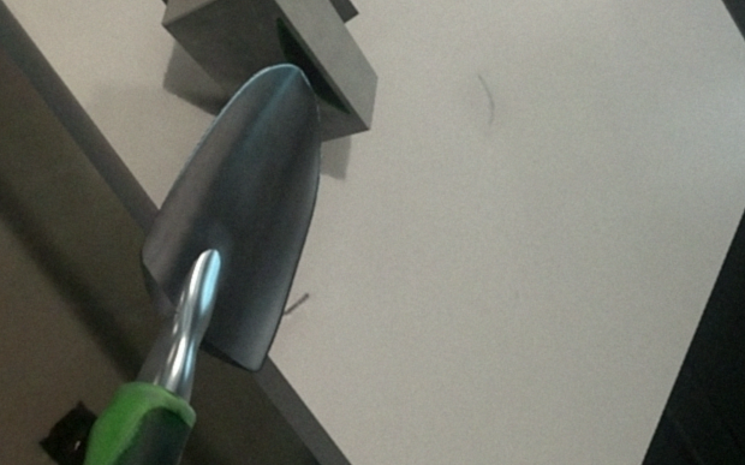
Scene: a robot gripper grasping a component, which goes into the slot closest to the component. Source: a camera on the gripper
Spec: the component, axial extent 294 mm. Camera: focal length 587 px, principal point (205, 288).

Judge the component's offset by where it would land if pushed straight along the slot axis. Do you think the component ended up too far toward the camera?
No
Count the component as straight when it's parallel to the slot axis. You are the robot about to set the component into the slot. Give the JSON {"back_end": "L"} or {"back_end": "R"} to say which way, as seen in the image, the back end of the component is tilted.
{"back_end": "L"}
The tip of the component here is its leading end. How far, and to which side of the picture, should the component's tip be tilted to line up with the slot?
11° to the left
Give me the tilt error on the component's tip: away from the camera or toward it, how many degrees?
Away from the camera, 7°
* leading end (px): (307, 80)
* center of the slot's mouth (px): (308, 73)
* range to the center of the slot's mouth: 28.1 cm
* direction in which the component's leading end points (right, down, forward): [0.40, -0.81, 0.43]
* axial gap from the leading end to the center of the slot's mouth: 2.4 mm
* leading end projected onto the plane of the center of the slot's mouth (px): (308, 76)
